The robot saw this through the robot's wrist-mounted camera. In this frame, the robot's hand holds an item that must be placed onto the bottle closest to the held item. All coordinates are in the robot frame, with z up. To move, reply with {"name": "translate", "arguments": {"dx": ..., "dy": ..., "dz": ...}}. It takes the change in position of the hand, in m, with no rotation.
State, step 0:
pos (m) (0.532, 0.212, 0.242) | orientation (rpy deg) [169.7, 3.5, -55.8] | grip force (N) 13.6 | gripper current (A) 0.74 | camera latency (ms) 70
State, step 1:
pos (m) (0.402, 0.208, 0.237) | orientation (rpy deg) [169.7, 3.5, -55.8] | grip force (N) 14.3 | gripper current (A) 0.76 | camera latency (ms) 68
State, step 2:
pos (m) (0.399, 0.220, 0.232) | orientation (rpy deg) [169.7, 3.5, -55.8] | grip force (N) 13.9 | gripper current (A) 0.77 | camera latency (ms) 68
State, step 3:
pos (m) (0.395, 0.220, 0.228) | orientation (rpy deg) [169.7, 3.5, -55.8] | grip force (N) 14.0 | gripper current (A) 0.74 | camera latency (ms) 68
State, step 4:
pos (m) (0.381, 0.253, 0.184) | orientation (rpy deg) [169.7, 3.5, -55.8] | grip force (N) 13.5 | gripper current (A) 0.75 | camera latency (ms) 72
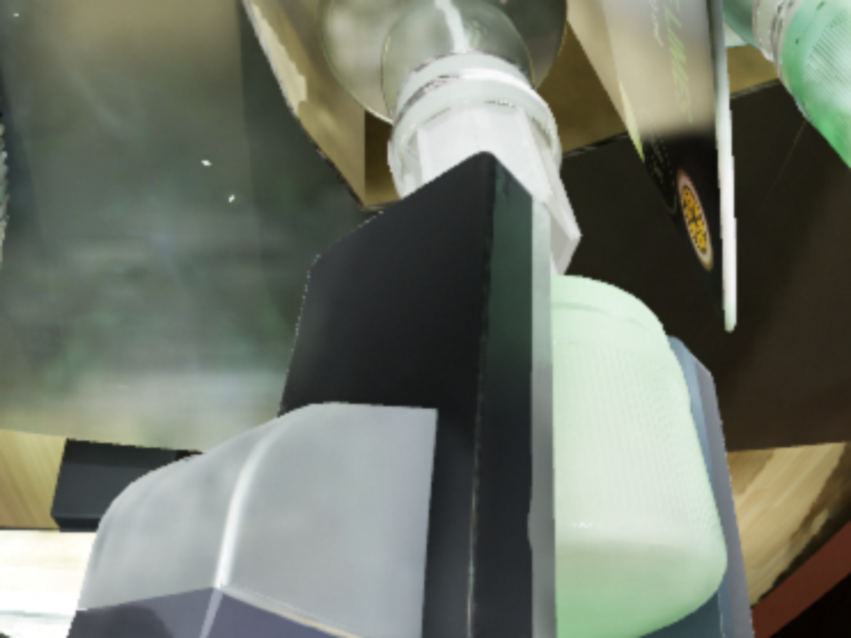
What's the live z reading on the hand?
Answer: 0.184 m
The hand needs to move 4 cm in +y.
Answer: {"name": "translate", "arguments": {"dx": 0.000, "dy": 0.040, "dz": 0.000}}
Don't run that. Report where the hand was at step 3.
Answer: (0.395, 0.220, 0.228)
